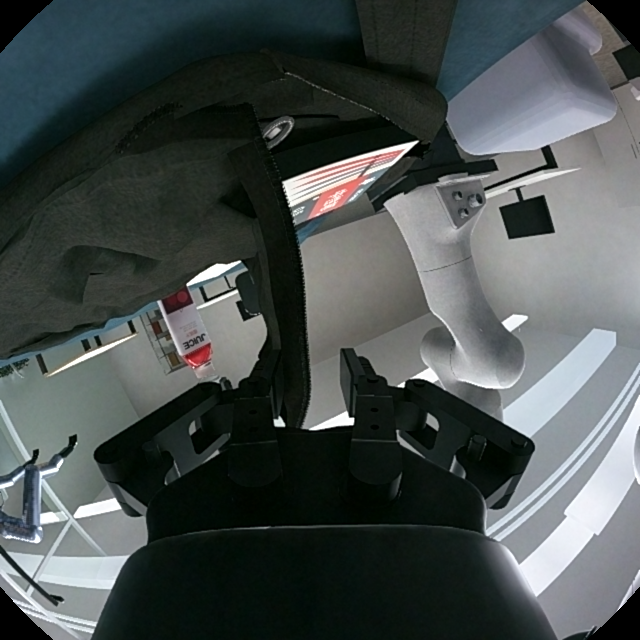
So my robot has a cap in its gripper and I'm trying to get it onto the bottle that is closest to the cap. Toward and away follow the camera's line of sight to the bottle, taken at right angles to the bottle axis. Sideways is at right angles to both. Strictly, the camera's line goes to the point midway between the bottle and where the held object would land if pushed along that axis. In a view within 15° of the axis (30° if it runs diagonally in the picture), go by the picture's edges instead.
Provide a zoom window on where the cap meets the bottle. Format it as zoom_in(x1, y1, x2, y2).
zoom_in(170, 340, 270, 440)
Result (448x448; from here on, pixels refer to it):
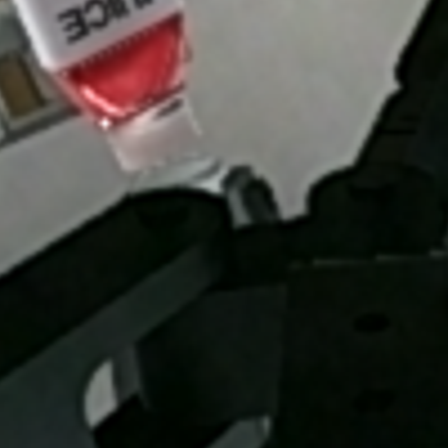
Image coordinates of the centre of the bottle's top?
(162, 151)
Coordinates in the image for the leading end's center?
(173, 171)
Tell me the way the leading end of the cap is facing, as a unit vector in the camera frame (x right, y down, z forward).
[-0.24, -0.95, -0.17]
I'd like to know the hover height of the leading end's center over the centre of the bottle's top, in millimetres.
10
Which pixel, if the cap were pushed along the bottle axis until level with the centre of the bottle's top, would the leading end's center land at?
(163, 150)
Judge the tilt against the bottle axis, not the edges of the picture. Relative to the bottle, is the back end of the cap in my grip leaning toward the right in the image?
No
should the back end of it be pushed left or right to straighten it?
right
